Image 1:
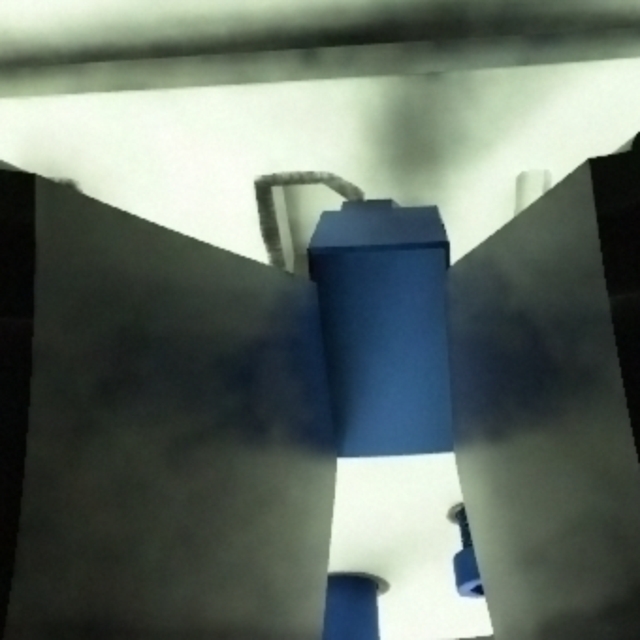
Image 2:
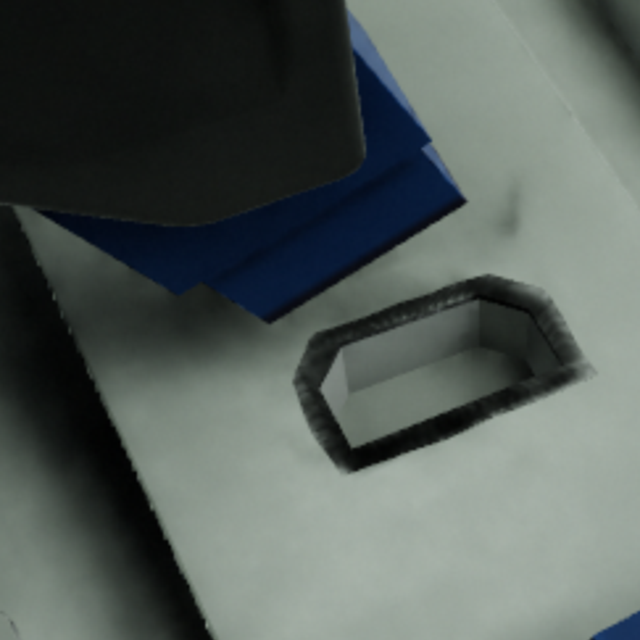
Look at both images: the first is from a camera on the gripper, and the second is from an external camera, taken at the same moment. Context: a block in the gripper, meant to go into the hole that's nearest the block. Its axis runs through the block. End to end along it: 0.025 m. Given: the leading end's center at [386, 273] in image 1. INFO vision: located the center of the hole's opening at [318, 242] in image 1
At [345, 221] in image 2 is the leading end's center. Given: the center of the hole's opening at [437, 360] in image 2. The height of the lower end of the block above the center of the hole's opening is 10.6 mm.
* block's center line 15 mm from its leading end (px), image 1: [386, 318]
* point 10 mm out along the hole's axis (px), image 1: [315, 294]
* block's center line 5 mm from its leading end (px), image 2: [313, 192]
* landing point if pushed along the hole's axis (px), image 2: [355, 297]
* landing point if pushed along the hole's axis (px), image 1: [382, 218]
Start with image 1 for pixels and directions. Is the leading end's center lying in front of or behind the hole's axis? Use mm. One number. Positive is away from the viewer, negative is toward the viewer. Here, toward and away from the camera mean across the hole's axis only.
-4.1
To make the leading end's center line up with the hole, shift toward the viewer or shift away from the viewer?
away
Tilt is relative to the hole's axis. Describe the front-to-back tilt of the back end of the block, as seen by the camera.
Leaning toward the camera
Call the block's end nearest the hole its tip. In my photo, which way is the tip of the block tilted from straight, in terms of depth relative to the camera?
Away from the camera
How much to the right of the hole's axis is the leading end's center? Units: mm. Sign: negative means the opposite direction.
8.5
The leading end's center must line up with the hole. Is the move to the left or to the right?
left
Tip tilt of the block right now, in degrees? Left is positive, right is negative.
-3°
